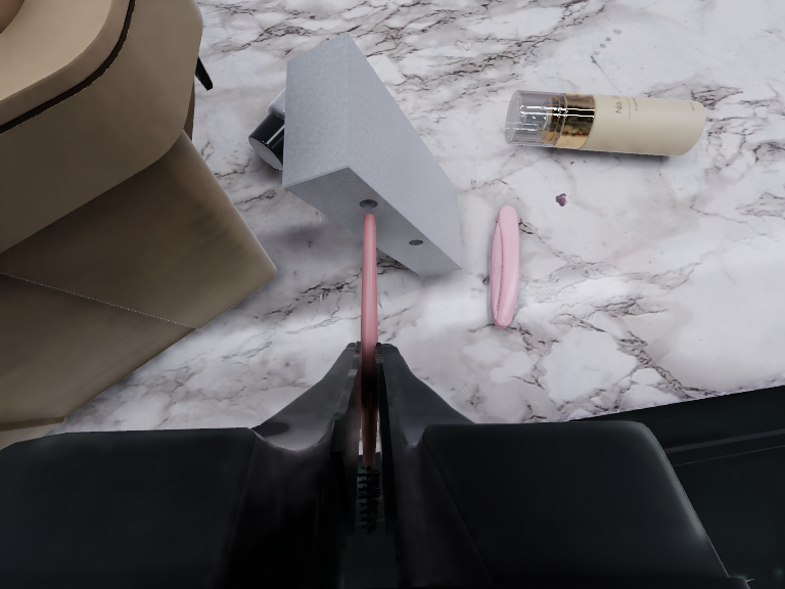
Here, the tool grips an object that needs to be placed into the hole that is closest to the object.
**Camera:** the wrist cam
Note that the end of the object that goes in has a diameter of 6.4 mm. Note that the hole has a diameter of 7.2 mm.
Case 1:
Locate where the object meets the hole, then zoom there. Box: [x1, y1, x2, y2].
[320, 190, 430, 300]
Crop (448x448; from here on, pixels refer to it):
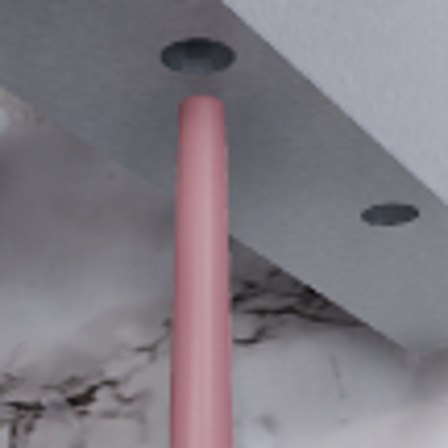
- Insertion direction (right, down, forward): [-0.03, -0.97, 0.25]
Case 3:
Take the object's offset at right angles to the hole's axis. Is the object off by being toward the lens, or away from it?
Away from the lens, 6.3 mm.
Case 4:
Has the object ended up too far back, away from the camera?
Yes
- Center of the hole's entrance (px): (197, 57)
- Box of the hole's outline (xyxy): [160, 38, 235, 74]
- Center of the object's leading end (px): (201, 100)
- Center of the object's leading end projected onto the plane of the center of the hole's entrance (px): (201, 86)
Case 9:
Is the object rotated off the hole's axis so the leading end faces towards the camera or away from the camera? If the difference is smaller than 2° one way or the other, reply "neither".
Towards
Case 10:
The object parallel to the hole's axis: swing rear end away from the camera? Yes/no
No
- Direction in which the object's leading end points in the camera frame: [-0.01, -0.98, 0.18]
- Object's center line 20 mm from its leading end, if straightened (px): (205, 292)
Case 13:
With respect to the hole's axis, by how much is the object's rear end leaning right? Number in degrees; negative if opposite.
-1
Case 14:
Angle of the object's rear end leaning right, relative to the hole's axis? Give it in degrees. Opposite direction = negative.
-1
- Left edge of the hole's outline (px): (159, 57)
